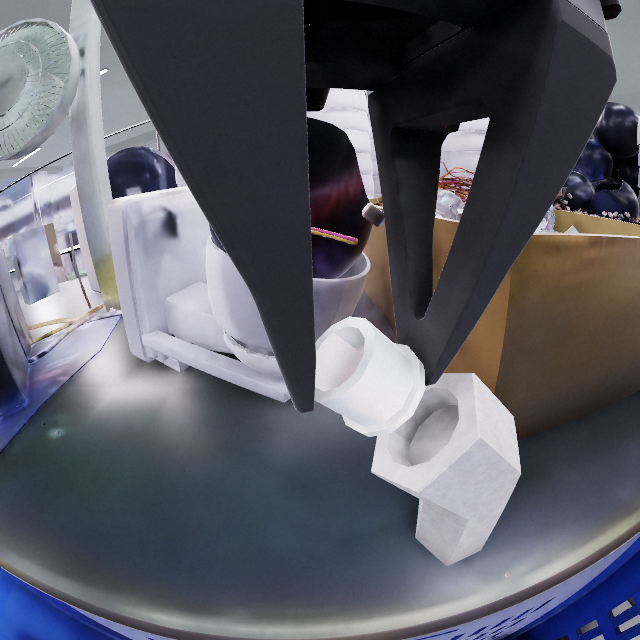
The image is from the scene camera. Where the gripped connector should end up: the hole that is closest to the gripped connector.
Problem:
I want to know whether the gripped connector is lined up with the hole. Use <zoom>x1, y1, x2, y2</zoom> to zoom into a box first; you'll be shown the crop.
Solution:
<zoom>300, 280, 550, 530</zoom>
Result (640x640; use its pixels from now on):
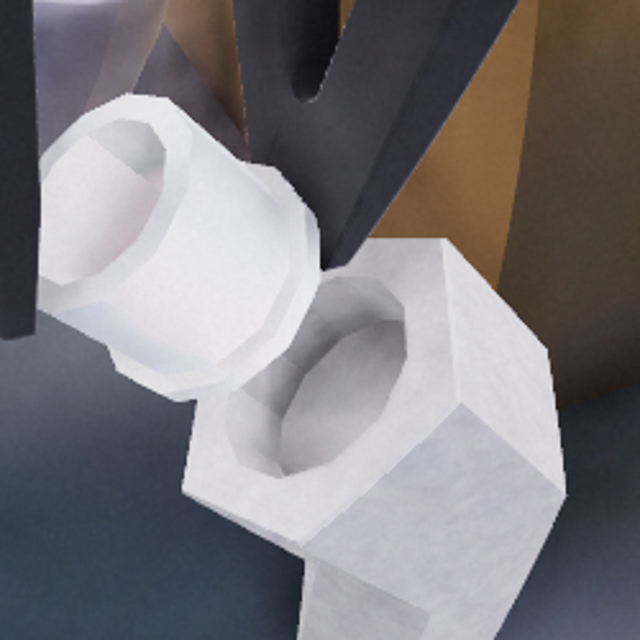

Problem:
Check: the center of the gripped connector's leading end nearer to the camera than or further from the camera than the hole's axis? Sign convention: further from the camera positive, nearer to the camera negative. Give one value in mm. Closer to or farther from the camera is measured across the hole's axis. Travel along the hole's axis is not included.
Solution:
-1.7

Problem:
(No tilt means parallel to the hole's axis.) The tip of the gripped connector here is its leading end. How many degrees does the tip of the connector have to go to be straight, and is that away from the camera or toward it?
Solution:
15°, toward the camera

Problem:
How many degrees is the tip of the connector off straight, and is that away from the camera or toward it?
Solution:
15°, away from the camera

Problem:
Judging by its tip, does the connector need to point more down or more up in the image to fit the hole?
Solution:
down

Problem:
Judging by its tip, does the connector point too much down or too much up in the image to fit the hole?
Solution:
up

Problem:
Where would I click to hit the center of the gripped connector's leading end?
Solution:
(212, 281)

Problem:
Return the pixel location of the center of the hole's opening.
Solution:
(310, 372)

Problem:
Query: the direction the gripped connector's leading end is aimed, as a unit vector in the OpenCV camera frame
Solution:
[0.69, 0.53, 0.50]

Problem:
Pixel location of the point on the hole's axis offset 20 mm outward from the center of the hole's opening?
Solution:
(185, 275)

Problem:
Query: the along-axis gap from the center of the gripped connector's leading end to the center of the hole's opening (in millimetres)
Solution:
18.3 mm

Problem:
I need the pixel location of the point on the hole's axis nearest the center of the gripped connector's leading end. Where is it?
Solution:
(197, 285)

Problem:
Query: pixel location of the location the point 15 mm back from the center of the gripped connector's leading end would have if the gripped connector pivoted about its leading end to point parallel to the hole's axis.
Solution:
(96, 190)

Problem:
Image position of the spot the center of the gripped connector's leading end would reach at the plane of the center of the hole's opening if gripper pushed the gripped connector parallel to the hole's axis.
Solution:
(325, 370)
